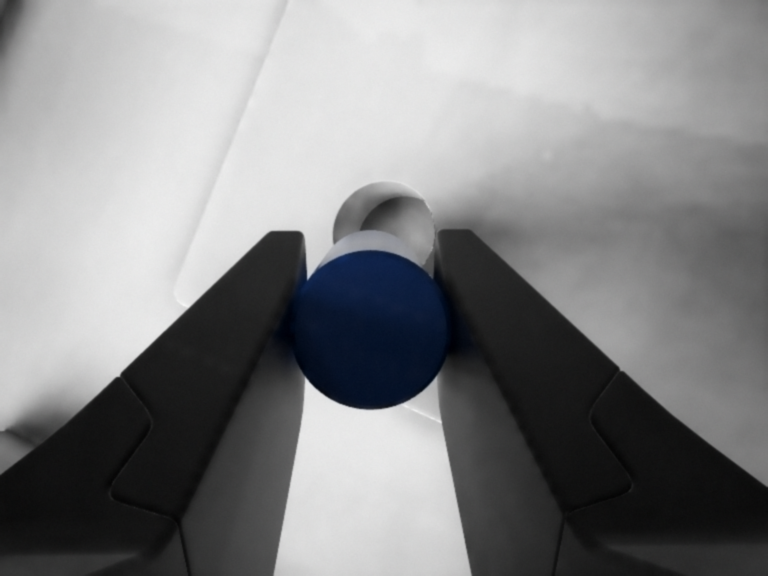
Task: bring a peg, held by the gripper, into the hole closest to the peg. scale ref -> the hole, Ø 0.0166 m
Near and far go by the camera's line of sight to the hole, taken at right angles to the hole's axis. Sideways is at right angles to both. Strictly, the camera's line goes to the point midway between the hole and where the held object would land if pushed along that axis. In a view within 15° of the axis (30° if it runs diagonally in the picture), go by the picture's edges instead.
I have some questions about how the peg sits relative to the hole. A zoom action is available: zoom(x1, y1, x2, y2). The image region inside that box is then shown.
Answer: zoom(160, 50, 610, 500)
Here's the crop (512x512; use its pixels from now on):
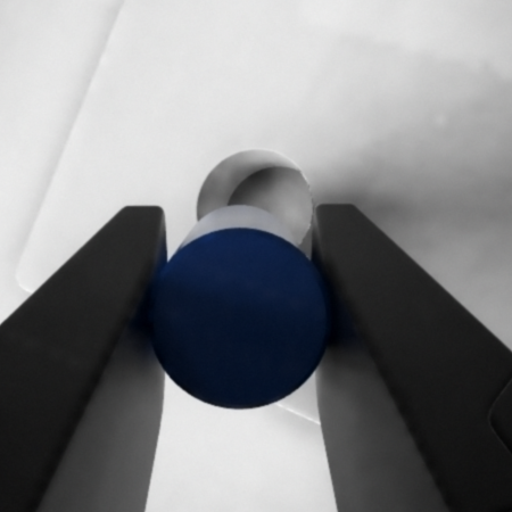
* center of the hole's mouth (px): (253, 208)
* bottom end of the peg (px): (239, 264)
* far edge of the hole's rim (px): (201, 187)
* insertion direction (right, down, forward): [0.26, 0.07, 0.96]
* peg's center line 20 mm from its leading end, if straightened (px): (192, 250)
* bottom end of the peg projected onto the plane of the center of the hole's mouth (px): (252, 267)

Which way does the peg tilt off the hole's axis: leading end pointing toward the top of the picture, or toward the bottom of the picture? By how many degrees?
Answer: up, 4°

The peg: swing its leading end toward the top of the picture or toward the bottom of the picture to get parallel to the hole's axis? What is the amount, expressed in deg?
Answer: down, 4°

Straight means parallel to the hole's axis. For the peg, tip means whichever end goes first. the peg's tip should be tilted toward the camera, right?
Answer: yes

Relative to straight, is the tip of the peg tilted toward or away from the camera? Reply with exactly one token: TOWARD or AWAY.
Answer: AWAY
